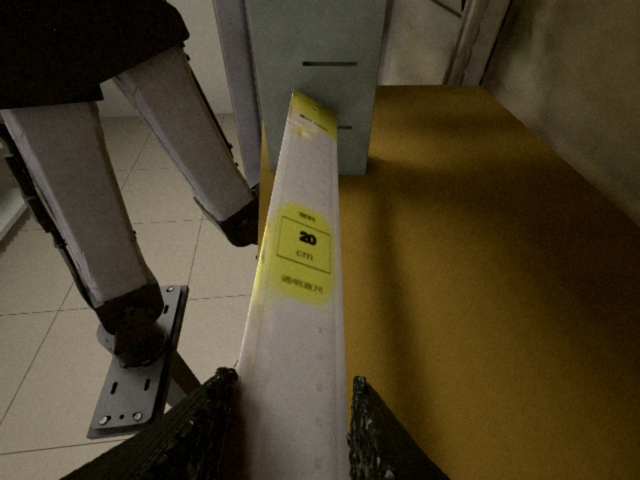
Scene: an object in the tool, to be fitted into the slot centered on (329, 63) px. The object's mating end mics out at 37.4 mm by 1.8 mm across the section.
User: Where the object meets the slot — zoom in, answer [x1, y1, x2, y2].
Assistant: [200, 0, 400, 200]
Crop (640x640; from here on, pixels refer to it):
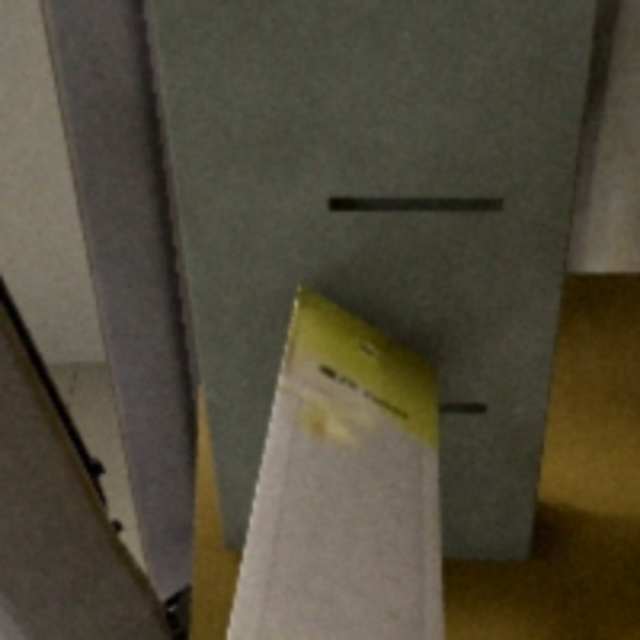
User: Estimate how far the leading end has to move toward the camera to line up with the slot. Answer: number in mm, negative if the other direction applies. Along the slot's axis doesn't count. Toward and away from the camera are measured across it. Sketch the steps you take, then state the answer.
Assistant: Leading end at [370, 328], slot at [415, 204]
Gap along the axis ≈ 2.5 mm
Pushed straight in, it lands at [370, 323]
Its miss has a component of 120.2 px away from the camera
Scale that way ≈ 4.59 px/mm
Offset = 120.2 / 4.59 = 26.2 mm
Final answer: 26.2
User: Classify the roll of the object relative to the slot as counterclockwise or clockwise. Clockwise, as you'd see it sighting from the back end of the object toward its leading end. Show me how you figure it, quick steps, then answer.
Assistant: Across its leading end, its midline runs from [300, 285] to [436, 368]
Matched to the slot, that would run from [291, 327] to [449, 328]
So it's rolled about 31° clockwise
Final answer: Clockwise
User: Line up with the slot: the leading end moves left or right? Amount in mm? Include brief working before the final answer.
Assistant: Leading end at [370, 328], slot at [415, 204]
Gap along the axis ≈ 2.5 mm
Pushed straight in, it lands at [370, 323]
Its miss has a component of 42.6 px left
Scale that way ≈ 4.37 px/mm
Offset = 42.6 / 4.37 = 9.7 mm
Final answer: Right, 9.7 mm
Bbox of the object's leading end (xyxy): [299, 287, 437, 367]
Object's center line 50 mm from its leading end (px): [362, 434]
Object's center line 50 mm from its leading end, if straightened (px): [364, 432]
